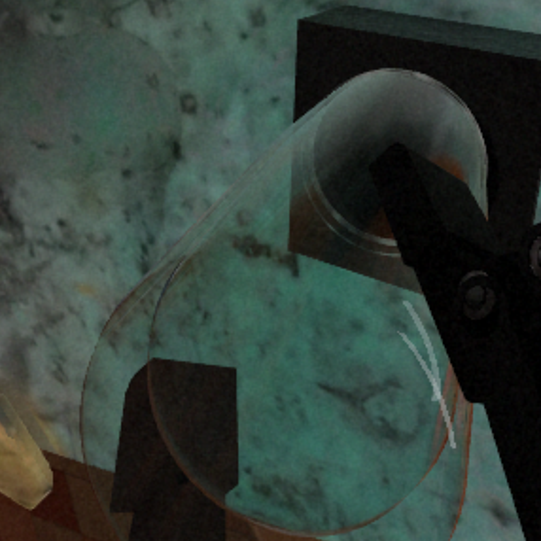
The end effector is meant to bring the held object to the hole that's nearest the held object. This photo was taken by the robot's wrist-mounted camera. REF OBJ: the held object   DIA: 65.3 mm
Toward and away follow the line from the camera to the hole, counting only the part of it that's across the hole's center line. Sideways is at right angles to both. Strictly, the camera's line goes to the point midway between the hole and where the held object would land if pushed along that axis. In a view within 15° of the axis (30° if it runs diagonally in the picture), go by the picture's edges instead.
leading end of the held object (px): (394, 157)
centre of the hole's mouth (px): (407, 165)
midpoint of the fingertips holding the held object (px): (296, 296)
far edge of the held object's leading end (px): (347, 227)
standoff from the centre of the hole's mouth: 7.5 mm
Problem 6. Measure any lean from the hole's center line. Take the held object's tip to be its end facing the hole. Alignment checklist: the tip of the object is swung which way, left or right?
left
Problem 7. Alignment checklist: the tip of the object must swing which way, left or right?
right
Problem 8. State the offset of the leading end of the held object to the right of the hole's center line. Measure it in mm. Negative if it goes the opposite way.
-5.5
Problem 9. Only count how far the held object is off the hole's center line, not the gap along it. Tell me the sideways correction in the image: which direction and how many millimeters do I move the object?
Right, 5.5 mm
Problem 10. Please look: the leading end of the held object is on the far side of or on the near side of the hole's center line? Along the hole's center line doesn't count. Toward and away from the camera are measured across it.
near side
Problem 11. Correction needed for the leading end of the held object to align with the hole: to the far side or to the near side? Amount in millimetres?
far side, 4.3 mm
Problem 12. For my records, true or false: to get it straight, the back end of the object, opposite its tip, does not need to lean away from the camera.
False
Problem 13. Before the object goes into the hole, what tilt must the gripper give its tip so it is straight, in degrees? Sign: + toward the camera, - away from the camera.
+12°
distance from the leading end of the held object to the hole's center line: 7.0 mm
